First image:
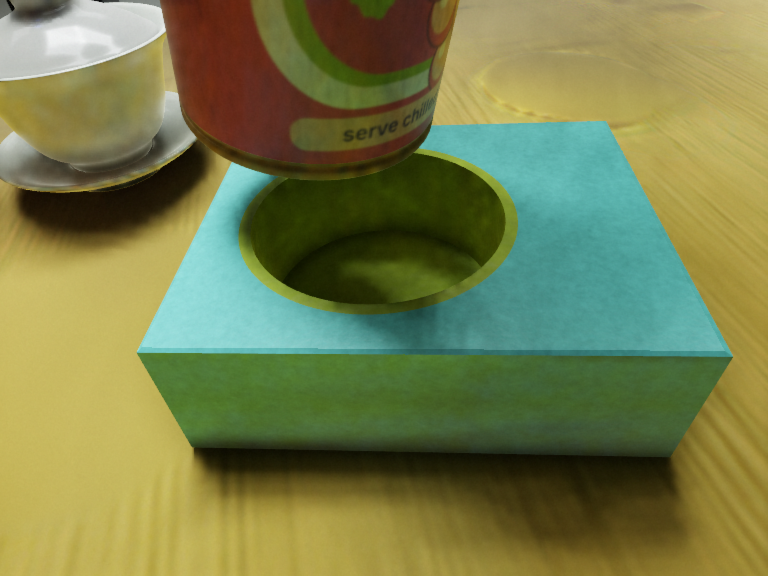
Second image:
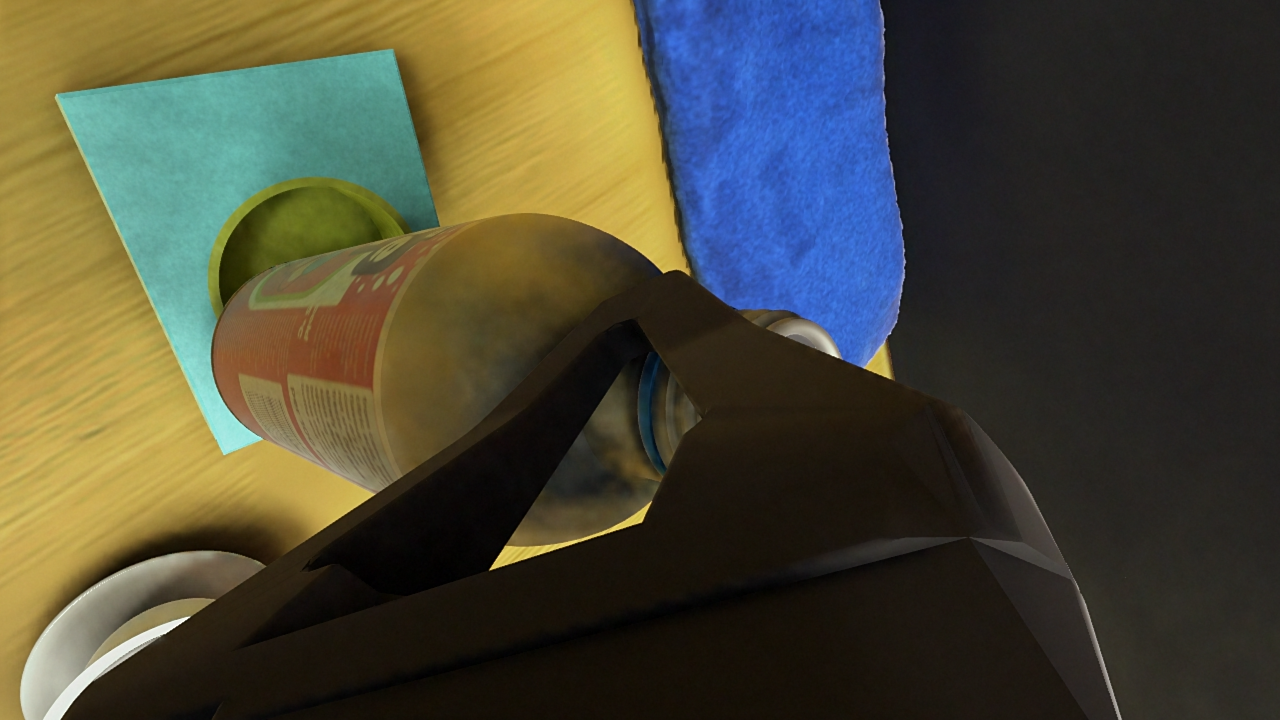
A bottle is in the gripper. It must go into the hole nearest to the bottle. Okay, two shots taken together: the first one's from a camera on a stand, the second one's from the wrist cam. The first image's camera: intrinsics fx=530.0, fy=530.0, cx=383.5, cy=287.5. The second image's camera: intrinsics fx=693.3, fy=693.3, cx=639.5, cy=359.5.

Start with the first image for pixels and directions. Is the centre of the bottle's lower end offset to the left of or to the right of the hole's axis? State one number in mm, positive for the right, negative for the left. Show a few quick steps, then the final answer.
Leading end at [310, 103], hole at [377, 214]
Gap along the axis ≈ 25.3 mm
Pushed straight in, it lands at [323, 185]
Its miss has a component of 49.9 px to the left
Scale that way ≈ 3.5 px/mm
Offset = 49.9 / 3.5 = 14.3 mm
Final answer: -14.3
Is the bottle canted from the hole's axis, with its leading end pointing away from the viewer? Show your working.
If it were straight, the bottle would be seen about 66° from end-on
It's seen about 59° from end-on
Its tail end leans 66 - 59 = 7° toward the viewer, so its leading end points away from the viewer
Final answer: Yes
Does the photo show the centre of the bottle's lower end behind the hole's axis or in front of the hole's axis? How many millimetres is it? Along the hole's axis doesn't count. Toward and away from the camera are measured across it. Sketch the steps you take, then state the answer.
The first image: leading end at [310, 103], hole at [377, 214]
The second image: leading end at [319, 354], hole at [326, 281]
Let g be the gap along the axis, d the offset away from the first image's camera, and s the offset to the right in the first image
s ≈ -14.3 mm
In the first image it looks 30.5 mm out along the axis: 0.81 g + 0.58 d + 0.03 s = 30.5
In the second image it looks 22.8 mm across the axis (down is positive): 0.85 d - 0.53 s = 22.8
Solving: g = 25.4 mm, d = 17.9 mm
Final answer: Behind, 17.9 mm
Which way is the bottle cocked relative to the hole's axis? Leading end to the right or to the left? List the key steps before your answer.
Leading end at [310, 103]
20 mm back along its center line: [312, 26]
If it were straight, that would be at [298, 22]
The difference has a component of 13.6 px to the right
At about 4.22 px/mm, that's 13.6 / 4.22 = 3.2 mm
Its tail end leans asin(3.2 / 20) = 9° that way, so its leading end points to the left
Final answer: Left
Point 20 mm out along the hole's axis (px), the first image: [372, 148]
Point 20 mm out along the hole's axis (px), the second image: [343, 291]
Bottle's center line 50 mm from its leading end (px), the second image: [376, 361]
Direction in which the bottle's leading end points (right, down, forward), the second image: [-0.67, -0.04, 0.74]
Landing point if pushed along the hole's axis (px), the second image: [299, 338]
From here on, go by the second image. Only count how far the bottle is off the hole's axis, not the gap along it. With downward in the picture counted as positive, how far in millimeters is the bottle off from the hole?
+19.5 mm
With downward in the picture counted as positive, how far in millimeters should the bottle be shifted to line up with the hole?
-19.5 mm
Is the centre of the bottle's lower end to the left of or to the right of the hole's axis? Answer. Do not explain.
Left
